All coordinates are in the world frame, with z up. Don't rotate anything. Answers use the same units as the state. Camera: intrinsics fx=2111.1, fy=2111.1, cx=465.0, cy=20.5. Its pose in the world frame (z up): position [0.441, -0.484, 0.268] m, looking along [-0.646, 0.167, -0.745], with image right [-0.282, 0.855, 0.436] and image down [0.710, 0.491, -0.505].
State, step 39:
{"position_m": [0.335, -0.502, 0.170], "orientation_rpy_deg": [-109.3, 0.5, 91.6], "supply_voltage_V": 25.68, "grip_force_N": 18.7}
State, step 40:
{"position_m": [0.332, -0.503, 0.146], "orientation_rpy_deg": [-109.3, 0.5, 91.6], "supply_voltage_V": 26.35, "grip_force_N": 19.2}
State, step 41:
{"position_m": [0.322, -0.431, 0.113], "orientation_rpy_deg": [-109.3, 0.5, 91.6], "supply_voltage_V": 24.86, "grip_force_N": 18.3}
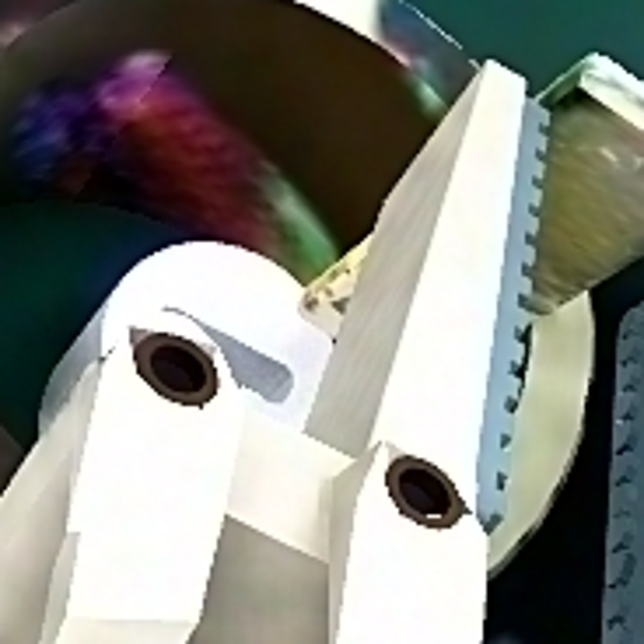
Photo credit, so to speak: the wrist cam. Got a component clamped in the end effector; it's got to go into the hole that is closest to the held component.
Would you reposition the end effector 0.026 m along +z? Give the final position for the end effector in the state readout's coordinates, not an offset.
[0.322, -0.431, 0.139]
